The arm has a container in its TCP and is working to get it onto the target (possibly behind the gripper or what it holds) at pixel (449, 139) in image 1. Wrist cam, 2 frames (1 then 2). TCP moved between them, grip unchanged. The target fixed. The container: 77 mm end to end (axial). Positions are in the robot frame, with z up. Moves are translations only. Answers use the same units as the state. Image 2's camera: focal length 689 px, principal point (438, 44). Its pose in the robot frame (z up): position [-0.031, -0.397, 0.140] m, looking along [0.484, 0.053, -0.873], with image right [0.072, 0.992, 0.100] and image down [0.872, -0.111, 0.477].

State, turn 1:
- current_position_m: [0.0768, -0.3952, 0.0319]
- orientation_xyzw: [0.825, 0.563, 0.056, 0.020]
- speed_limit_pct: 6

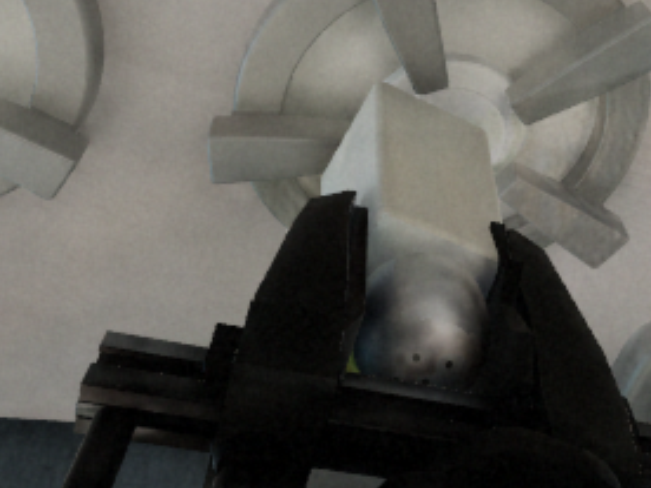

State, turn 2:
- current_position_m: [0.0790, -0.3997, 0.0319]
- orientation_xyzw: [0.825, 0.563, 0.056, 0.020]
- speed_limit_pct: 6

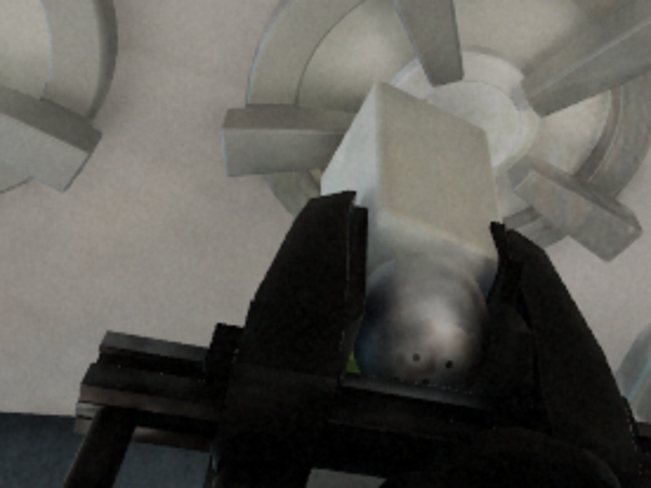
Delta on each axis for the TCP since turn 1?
[0.0022, -0.0045, 0.0000]
